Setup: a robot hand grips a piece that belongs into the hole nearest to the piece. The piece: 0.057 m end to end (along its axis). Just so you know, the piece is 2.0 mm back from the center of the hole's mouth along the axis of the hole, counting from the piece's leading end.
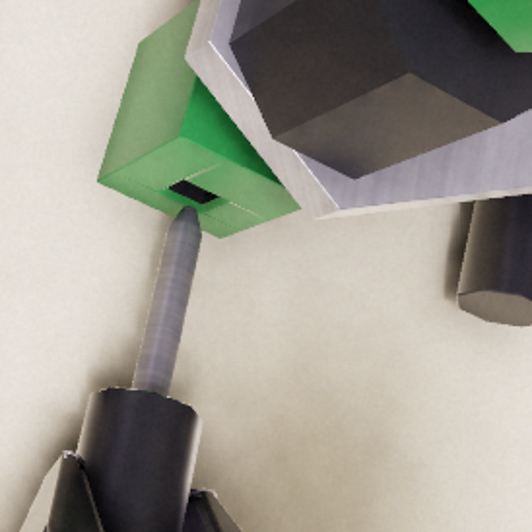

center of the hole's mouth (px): [193, 195]
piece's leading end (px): [190, 207]
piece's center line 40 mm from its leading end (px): [129, 485]
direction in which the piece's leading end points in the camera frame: [0.23, -0.90, 0.37]
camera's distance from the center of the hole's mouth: 16.6 cm
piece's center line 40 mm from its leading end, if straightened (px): [109, 483]
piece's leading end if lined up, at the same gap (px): [189, 207]
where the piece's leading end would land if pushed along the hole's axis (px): [193, 195]
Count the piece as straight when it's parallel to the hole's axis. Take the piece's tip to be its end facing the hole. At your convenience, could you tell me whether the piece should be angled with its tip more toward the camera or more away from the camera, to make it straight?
Toward
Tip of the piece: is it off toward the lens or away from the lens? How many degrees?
Away from the lens, 3.3°
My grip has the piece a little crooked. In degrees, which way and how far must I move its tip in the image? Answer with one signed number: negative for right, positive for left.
-3.6°
